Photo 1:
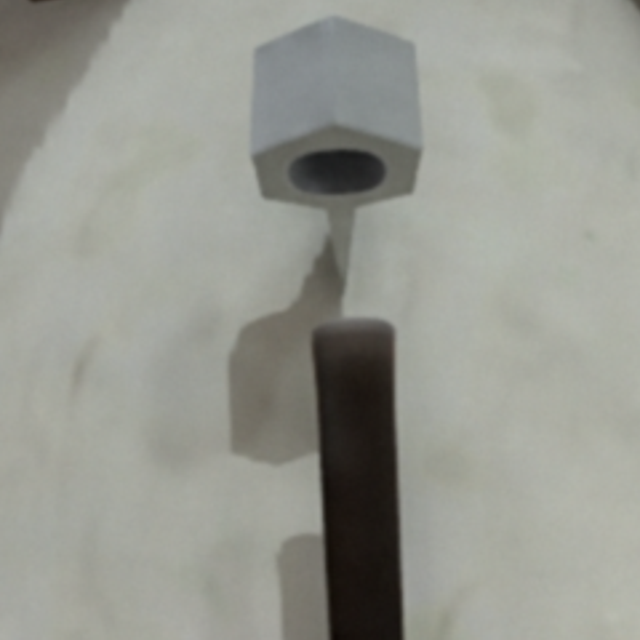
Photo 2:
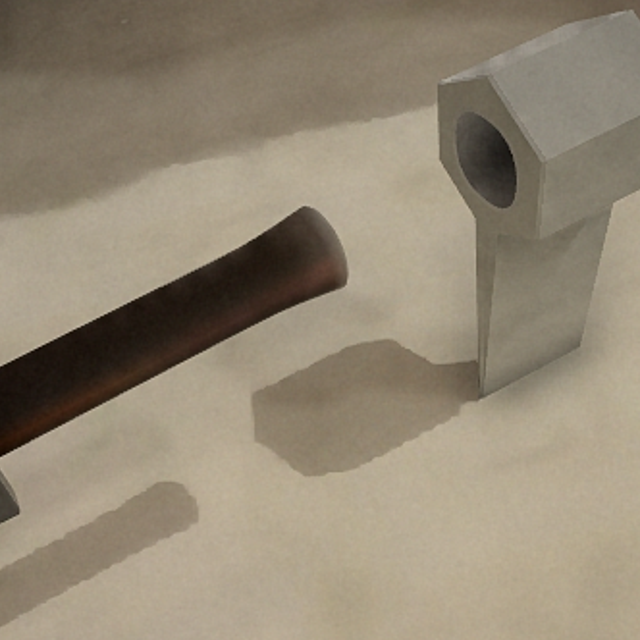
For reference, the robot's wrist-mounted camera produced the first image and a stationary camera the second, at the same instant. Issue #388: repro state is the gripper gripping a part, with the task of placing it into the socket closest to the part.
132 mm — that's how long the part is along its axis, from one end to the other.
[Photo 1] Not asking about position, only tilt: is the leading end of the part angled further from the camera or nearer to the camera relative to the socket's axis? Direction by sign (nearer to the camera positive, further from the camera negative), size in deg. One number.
1
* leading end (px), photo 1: (352, 324)
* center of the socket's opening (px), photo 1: (337, 173)
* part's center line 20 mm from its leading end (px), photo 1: (358, 466)
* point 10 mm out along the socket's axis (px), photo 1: (338, 229)
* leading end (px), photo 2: (331, 242)
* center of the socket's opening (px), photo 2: (484, 160)
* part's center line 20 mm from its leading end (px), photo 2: (197, 310)
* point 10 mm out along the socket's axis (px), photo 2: (423, 190)
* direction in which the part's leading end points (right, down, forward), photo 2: [0.88, -0.46, 0.16]
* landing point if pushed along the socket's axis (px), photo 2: (492, 165)
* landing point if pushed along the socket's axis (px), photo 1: (348, 172)
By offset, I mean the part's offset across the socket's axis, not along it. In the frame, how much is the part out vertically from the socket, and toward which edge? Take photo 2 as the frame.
1.0 mm, toward the bottom edge
